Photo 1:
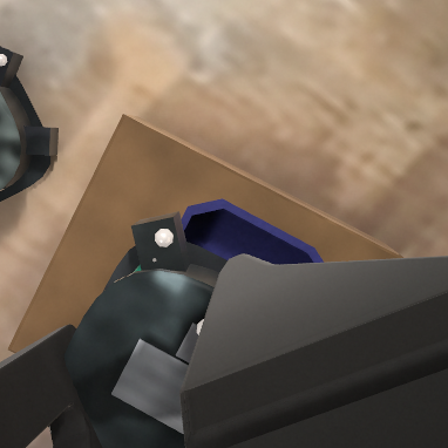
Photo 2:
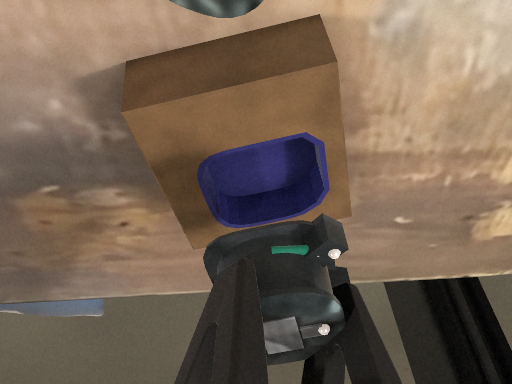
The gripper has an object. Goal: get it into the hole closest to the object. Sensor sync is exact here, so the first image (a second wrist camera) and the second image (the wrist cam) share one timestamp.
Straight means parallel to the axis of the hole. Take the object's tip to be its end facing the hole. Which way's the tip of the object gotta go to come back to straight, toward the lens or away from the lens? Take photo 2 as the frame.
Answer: Toward
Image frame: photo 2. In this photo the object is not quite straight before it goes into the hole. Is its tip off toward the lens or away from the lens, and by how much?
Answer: Away from the lens, 2°
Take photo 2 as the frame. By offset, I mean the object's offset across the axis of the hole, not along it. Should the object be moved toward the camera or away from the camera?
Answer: away from the camera
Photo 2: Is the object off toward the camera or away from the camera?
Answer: toward the camera
